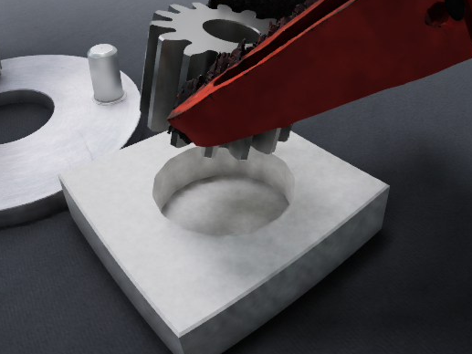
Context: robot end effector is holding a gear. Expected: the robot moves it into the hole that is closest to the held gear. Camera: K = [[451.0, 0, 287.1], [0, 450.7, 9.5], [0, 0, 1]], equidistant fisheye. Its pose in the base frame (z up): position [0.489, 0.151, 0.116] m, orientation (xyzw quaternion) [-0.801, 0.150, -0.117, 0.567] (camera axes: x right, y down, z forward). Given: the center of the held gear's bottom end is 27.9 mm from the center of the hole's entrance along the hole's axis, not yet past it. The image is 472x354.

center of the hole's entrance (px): [223, 183]
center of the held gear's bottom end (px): [215, 114]
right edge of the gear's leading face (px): [289, 123]
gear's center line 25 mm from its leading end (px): [232, 31]
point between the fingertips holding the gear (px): [204, 81]
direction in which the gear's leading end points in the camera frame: [-0.23, 0.93, 0.28]
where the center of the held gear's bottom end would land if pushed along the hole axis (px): [221, 188]
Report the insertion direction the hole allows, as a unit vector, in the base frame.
[0.00, 0.00, -1.00]
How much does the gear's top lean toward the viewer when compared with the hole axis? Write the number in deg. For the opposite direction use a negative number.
-1
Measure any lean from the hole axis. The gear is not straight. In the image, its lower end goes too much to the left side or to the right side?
left
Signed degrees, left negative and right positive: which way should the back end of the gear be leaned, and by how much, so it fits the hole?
-13°
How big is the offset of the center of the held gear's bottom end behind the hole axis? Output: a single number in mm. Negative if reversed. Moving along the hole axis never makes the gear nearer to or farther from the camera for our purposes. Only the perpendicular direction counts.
-2.4
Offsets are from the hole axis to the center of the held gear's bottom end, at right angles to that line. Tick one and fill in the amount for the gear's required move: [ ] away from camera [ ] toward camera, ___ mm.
Away from camera, 2.4 mm
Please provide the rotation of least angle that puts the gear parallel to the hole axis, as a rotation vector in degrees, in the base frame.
[-2, -13, 0]
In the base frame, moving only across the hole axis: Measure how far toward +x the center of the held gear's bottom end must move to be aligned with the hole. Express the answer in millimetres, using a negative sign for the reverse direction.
1.3
